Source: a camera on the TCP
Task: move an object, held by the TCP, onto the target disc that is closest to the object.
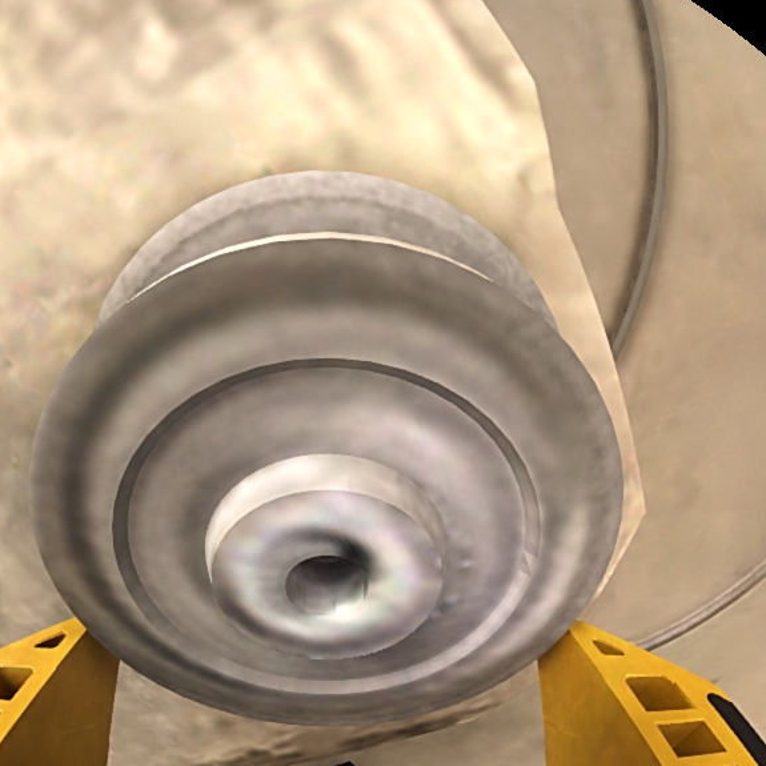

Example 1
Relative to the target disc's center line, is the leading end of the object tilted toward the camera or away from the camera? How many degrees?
5° toward

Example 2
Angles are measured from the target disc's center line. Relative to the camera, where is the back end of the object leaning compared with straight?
Away from the camera

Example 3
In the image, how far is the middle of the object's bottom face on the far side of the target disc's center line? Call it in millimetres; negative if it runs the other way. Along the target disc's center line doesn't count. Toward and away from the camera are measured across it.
10.2

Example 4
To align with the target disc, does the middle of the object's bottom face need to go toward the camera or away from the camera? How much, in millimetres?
10.2 mm toward

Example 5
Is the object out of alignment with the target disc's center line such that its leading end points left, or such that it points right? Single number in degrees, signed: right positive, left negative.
-2

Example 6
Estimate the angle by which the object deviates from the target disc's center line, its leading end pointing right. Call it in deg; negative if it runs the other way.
-2

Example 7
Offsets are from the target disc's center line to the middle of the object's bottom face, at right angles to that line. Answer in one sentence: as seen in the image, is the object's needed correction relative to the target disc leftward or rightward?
Its needed correction is leftward.

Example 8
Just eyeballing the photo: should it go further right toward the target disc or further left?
It should go further left.

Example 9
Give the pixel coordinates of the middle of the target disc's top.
(325, 434)

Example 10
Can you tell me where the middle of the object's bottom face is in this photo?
(326, 534)

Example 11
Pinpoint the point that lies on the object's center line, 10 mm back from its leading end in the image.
(326, 574)

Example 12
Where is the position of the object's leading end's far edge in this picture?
(316, 697)

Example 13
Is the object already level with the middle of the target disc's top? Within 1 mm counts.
no

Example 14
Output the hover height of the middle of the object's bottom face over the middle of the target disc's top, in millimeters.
19.8

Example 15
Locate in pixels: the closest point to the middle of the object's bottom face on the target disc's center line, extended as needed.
(323, 480)

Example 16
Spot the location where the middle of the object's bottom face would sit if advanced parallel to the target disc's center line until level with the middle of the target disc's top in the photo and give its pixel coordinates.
(328, 481)

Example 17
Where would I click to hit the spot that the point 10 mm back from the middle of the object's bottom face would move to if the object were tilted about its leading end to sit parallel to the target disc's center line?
(325, 569)
